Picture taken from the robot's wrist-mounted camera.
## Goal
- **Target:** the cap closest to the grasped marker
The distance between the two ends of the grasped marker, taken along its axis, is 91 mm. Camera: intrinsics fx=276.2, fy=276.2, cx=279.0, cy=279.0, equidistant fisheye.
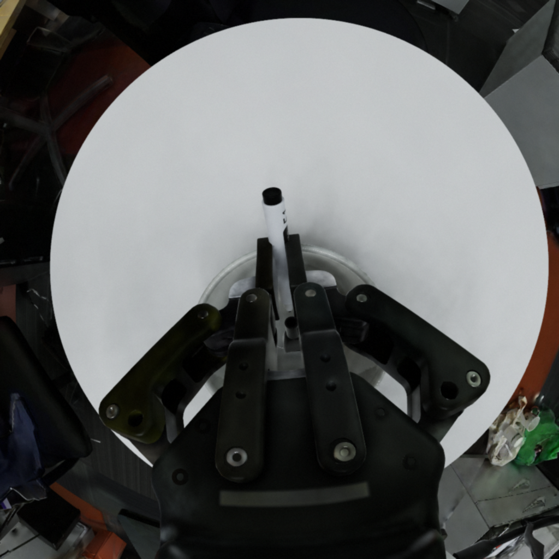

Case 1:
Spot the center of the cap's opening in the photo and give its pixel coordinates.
(291, 322)
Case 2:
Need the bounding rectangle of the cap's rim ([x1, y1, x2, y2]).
[286, 317, 296, 327]
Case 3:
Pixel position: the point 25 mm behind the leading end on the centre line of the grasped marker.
(286, 289)
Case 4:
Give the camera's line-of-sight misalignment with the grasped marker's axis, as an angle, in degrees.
33
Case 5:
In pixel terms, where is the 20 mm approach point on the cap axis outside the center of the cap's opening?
(289, 308)
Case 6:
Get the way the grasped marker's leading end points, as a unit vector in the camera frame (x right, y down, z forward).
[0.11, 0.64, 0.76]
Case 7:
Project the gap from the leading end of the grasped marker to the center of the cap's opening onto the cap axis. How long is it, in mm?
18.0 mm
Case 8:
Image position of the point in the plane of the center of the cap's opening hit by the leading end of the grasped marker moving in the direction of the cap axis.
(291, 324)
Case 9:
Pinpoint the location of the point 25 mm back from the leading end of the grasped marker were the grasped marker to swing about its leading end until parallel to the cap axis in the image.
(286, 290)
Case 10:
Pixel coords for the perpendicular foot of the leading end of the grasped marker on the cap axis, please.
(289, 309)
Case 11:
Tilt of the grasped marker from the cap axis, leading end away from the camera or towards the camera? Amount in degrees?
3° towards
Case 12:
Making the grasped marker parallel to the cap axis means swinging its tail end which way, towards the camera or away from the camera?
towards
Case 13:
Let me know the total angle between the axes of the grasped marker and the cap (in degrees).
3
